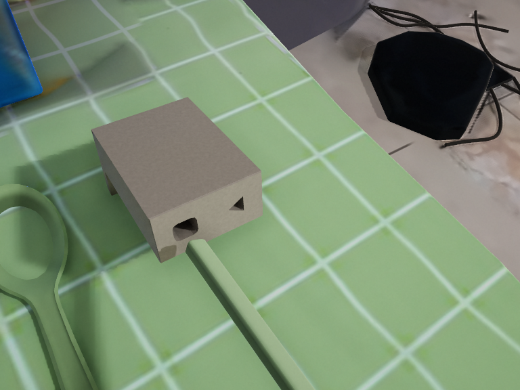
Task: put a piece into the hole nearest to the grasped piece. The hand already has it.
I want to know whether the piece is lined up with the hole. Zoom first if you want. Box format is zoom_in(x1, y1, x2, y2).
zoom_in(140, 200, 260, 320)
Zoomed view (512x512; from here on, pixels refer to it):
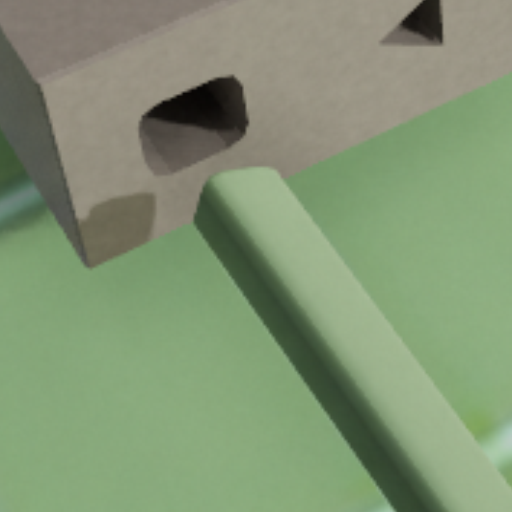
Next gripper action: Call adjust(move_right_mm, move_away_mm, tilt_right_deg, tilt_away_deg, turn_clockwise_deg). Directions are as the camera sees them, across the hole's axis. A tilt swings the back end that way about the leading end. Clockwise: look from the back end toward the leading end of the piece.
adjust(0.7, 0.1, 0, 1, -23)
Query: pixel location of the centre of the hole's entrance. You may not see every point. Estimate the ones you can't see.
x=194, y=126
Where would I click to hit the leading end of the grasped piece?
x=229, y=191
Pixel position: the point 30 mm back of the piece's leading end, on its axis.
x=423, y=459
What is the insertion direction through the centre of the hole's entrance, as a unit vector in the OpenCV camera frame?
[-0.53, -0.57, 0.62]
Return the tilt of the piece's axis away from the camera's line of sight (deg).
50°
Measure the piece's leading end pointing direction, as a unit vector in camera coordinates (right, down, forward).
[-0.54, -0.56, 0.63]
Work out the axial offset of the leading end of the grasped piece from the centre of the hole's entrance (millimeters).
8 mm
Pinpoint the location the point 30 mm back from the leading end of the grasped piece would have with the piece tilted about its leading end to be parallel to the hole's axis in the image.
x=421, y=464
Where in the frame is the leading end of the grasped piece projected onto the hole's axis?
x=236, y=186
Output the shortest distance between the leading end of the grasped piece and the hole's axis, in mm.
1 mm
